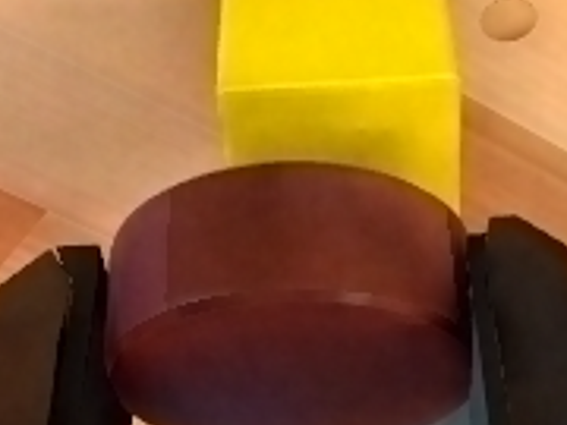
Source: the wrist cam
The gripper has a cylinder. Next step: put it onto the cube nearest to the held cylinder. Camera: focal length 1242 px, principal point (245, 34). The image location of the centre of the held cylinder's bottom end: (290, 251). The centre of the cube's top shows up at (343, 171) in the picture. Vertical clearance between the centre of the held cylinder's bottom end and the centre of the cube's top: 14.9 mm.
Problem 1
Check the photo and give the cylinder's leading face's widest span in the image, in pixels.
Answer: 358 px
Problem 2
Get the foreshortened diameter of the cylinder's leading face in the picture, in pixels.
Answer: 177 px
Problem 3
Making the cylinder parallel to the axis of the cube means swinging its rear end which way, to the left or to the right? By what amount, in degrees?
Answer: 0°
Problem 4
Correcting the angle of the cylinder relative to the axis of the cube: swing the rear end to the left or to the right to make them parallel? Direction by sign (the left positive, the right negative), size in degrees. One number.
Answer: 0
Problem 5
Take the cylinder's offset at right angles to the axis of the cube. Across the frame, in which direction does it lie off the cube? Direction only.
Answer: left
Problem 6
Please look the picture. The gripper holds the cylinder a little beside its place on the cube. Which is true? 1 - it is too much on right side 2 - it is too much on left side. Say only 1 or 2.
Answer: 2
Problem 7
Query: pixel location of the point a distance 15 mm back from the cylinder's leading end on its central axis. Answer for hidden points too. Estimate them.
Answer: (293, 373)
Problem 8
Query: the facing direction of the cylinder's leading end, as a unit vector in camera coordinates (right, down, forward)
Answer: [0.00, -0.78, 0.63]
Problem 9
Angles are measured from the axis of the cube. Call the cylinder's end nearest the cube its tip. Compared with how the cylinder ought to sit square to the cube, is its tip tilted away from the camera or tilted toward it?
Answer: Toward it
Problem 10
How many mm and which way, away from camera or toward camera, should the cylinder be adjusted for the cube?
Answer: 2.1 mm away from the camera.
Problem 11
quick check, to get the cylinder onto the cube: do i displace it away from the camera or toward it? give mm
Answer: away from the camera, 2.1 mm
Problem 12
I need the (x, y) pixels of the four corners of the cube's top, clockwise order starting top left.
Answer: (216, 93), (462, 79), (458, 241), (239, 251)
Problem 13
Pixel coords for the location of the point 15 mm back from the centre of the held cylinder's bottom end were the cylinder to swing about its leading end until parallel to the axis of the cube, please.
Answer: (292, 358)
